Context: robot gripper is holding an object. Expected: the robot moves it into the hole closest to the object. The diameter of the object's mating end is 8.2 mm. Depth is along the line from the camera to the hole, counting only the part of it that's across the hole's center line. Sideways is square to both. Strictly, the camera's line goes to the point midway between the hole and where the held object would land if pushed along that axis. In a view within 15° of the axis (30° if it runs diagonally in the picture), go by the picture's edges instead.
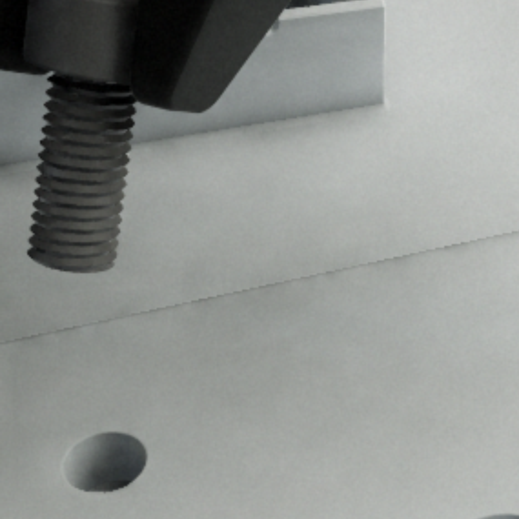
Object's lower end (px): (71, 260)
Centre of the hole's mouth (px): (104, 461)
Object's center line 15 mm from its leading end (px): (89, 118)
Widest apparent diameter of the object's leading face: 90 px
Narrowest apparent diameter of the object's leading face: 26 px
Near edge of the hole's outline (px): (110, 490)
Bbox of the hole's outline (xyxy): [63, 431, 145, 491]
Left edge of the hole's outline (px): (63, 470)
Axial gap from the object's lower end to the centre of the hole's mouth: 3.17 cm
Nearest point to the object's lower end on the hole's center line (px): (64, 264)
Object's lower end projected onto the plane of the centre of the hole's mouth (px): (111, 456)
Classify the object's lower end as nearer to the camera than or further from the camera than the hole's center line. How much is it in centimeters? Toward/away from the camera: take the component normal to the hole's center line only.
0.04 cm further
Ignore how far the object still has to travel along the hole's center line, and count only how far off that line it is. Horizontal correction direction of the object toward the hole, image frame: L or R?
L
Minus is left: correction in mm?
-0.8 mm
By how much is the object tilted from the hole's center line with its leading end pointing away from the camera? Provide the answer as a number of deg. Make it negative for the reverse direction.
-23.0
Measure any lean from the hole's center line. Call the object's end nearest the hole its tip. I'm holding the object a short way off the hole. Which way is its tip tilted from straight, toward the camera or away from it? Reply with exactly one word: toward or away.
toward
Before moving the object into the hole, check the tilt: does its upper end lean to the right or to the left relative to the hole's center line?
Right
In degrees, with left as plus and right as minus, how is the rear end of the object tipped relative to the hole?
-15.9°
